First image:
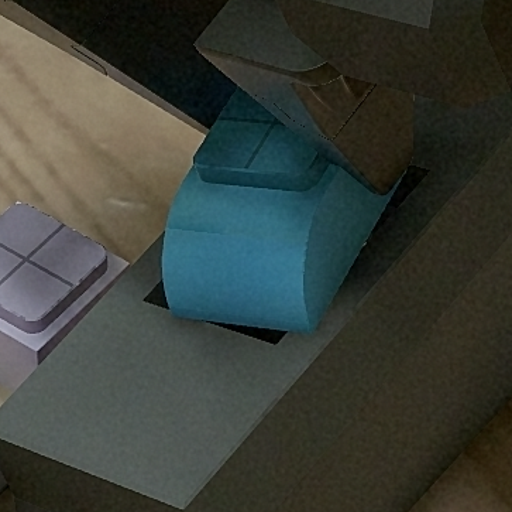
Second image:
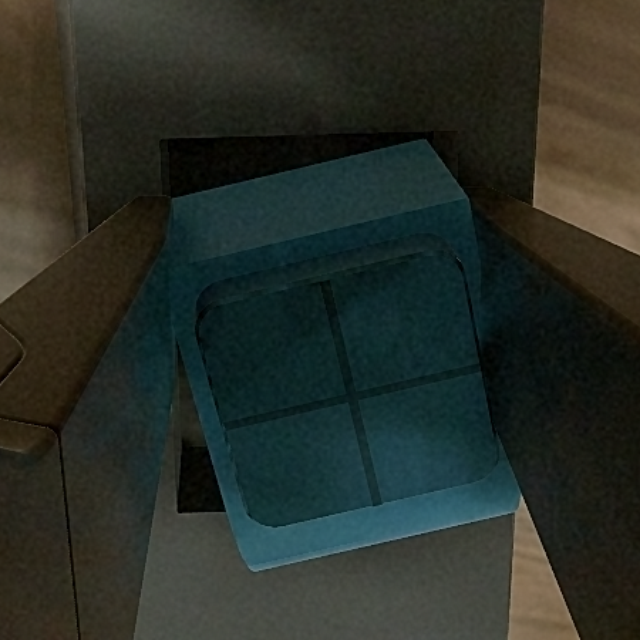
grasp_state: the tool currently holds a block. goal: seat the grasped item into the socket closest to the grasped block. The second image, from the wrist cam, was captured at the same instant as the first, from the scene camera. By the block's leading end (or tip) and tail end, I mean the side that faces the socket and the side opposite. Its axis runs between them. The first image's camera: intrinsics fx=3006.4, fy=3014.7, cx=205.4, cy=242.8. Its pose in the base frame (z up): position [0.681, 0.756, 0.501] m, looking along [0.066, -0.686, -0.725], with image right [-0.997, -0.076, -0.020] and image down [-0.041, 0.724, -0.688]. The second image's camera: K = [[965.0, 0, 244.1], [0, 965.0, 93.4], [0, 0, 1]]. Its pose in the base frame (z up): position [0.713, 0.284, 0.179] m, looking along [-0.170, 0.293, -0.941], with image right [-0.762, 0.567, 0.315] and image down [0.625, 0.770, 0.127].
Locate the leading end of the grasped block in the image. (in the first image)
[293, 239]
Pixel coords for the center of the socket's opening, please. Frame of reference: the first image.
[286, 235]
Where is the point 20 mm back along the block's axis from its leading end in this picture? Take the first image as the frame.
[262, 164]
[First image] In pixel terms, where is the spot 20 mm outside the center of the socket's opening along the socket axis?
[255, 160]
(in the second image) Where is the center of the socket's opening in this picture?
[310, 332]
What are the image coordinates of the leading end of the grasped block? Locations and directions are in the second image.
[336, 344]
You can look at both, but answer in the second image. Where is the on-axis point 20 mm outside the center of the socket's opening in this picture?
[327, 425]
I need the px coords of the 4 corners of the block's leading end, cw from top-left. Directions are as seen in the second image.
[164, 199], [425, 137], [492, 474], [256, 529]
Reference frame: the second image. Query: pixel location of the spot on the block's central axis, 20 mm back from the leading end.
[361, 442]
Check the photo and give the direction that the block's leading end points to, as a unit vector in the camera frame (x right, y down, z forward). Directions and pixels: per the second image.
[-0.04, -0.26, 0.96]
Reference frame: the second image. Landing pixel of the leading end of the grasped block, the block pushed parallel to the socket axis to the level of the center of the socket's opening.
[335, 339]
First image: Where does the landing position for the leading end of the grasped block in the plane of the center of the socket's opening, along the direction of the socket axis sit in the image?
[294, 242]
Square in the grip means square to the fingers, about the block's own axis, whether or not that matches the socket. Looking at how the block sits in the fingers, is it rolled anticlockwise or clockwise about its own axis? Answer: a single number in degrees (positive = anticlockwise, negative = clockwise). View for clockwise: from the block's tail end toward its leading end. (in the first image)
12
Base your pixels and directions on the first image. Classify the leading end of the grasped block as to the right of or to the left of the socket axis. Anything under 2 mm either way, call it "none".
none
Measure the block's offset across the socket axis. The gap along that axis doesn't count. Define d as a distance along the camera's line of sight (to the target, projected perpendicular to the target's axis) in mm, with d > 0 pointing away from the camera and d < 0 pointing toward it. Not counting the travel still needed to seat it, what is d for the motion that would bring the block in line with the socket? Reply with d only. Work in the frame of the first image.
3
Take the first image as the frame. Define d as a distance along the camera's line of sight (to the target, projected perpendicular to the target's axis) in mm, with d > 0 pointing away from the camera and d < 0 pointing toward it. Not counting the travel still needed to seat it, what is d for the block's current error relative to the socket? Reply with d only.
-3
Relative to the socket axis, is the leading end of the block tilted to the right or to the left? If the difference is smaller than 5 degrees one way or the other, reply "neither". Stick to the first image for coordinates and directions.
neither
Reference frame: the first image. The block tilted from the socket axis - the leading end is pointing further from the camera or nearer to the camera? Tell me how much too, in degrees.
Further, 1 degree
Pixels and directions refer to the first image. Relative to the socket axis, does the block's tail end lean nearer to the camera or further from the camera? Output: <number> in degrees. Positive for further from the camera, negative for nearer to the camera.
-1
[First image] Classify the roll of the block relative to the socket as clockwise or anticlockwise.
Anticlockwise
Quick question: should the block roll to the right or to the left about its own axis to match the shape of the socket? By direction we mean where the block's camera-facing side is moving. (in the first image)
Left
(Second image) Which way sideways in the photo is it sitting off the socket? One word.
right
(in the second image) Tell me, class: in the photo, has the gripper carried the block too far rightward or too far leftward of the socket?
It has carried it too far rightward.
